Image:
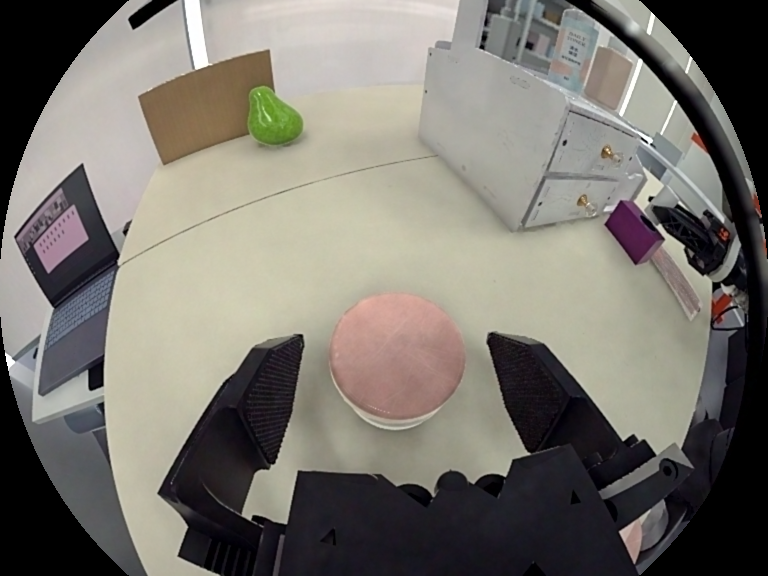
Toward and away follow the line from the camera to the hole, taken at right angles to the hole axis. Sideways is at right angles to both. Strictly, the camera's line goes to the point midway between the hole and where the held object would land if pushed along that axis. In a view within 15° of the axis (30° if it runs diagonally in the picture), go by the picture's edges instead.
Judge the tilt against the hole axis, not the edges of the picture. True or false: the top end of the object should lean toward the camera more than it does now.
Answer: True
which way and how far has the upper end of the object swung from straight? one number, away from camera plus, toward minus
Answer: +5°
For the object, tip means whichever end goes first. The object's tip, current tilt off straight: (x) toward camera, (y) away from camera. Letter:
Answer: x
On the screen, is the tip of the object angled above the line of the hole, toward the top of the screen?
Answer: Yes
